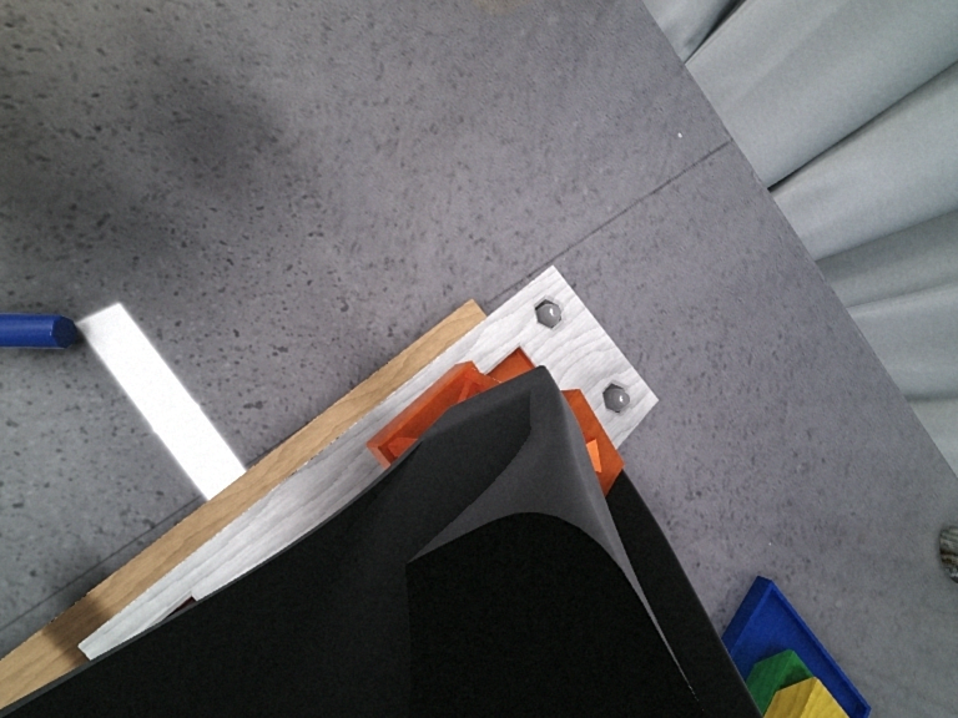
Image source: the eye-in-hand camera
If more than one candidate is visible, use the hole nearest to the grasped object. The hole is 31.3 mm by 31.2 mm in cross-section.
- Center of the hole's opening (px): (518, 419)
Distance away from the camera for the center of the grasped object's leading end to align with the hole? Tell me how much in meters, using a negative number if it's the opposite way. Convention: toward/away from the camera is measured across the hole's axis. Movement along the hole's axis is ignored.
0.0218
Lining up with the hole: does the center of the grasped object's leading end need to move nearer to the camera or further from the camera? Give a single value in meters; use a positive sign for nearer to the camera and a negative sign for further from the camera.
-0.0218
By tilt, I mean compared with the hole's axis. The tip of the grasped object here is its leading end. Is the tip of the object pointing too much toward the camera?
Yes
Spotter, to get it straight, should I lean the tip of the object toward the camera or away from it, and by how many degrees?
Away from the camera, 17.0°
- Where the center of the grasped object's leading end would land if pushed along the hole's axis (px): (442, 446)
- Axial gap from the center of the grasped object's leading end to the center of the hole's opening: 0.0074 m
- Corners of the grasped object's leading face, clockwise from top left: (363, 443), (455, 362), (515, 450), (441, 540)
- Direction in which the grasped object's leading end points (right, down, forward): [-0.57, 0.13, 0.81]
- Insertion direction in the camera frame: [-0.30, 0.18, 0.94]
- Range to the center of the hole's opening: 11.1 cm
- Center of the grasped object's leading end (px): (448, 447)
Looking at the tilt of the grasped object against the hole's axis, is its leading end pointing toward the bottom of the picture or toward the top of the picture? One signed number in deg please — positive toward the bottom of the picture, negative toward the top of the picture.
-1.2
